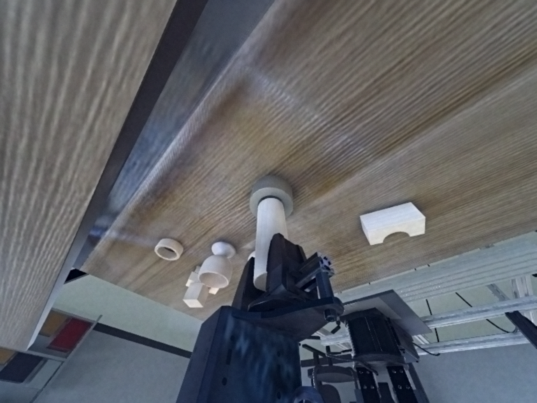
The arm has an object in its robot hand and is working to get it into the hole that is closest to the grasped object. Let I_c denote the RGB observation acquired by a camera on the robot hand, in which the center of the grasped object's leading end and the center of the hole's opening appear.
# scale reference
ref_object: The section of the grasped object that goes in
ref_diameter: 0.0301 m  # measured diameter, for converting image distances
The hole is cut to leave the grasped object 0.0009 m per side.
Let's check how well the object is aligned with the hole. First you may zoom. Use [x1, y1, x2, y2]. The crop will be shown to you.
[220, 160, 320, 260]
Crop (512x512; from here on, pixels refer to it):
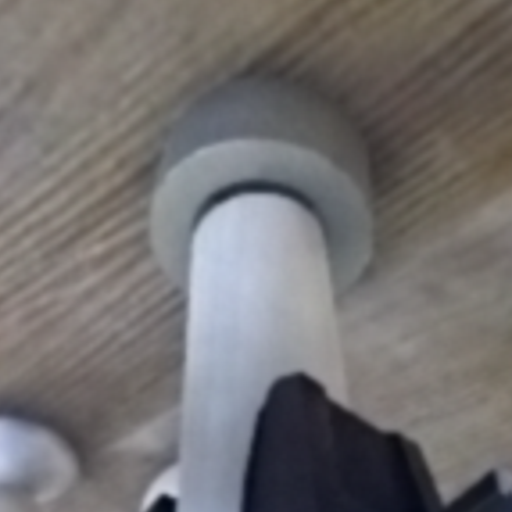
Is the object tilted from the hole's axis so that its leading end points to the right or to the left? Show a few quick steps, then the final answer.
Leading end at (258, 247)
30 mm back along its center line: (262, 336)
If it were straight, that would be at (249, 341)
The difference has a component of 12.3 px to the right
At about 4.98 px/mm, that's 12.3 / 4.98 = 2.5 mm
Its rear end leans asin(2.5 / 30) = 5° that way, so its leading end points to the left
Final answer: left
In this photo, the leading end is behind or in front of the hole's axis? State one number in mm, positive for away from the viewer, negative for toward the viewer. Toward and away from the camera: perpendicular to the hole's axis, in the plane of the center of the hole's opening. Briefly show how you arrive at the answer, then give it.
Leading end at (258, 247), hole at (259, 236)
Gap along the axis ≈ 4.1 mm
Pushed straight in, it lands at (259, 237)
Its miss has a component of 0.2 px away from the viewer
Scale that way ≈ 3.39 px/mm
Offset = 0.2 / 3.39 = 0.1 mm
Final answer: 0.1
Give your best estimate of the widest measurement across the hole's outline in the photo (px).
137 px
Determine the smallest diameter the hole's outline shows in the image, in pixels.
108 px
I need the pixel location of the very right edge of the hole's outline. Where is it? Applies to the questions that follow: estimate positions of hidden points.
(328, 243)
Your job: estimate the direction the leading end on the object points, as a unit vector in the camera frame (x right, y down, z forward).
[-0.02, -0.56, 0.83]
